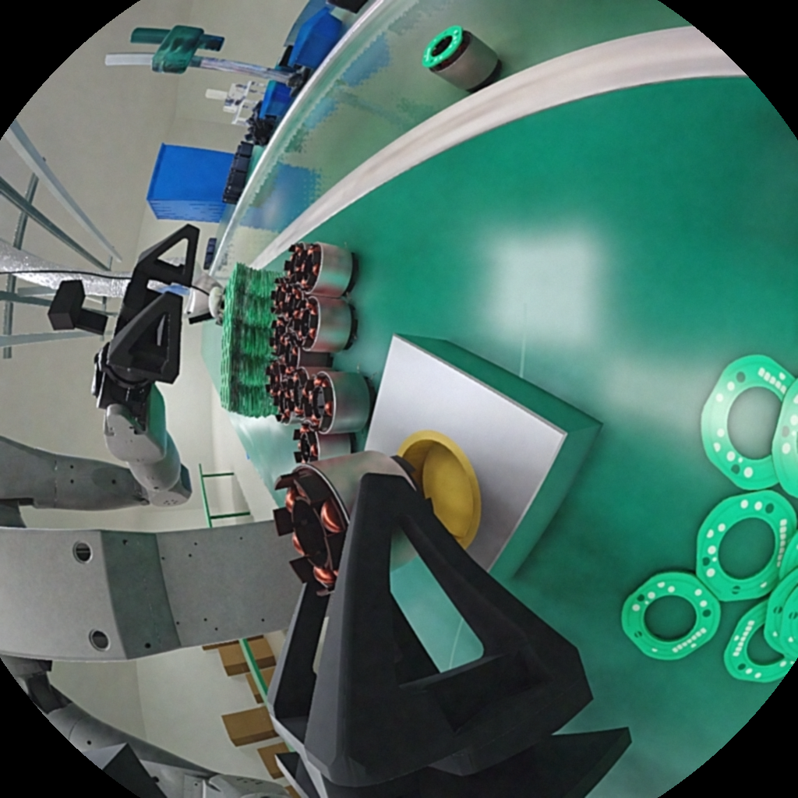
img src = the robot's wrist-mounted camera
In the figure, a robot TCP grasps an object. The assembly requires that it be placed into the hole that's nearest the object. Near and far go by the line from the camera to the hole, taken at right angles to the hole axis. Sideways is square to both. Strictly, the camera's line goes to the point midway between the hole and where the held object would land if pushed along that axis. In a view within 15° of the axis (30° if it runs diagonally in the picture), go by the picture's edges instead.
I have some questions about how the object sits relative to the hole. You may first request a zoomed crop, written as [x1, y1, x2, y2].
[230, 360, 540, 670]
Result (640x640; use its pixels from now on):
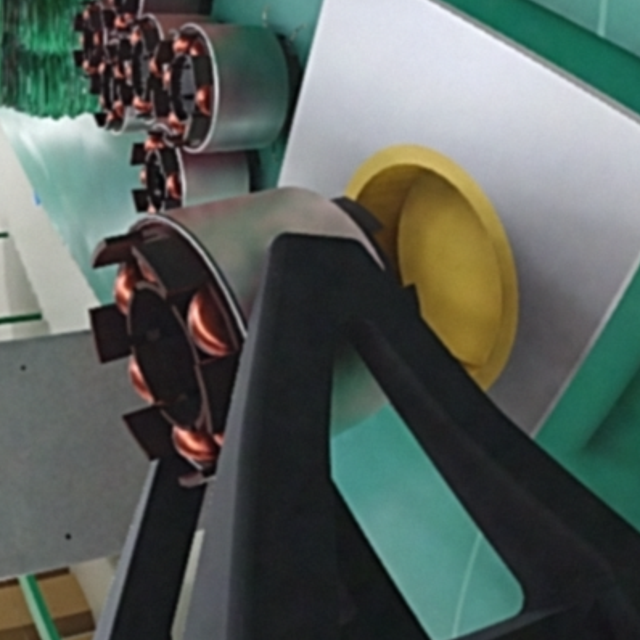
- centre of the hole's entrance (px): (413,278)
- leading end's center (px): (338,297)
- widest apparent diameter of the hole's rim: 229 px
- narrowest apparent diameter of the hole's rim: 150 px
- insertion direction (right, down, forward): [0.80, -0.01, 0.60]
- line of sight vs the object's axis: 52.0°
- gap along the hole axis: 2.1 cm
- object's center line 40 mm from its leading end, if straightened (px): (132,340)
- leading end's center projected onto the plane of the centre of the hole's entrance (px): (422,276)

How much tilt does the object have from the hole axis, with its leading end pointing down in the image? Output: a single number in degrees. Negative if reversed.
-5.5

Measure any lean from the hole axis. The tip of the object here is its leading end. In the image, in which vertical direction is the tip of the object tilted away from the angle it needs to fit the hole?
Up

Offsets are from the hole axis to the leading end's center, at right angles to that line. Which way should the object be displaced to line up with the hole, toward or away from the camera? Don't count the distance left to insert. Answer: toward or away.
away

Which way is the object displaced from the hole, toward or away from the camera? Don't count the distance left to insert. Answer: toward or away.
toward

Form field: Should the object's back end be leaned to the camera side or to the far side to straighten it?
The back end should be leaned 5.0° to the far side.

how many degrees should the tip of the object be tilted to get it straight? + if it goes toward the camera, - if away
+5.0°
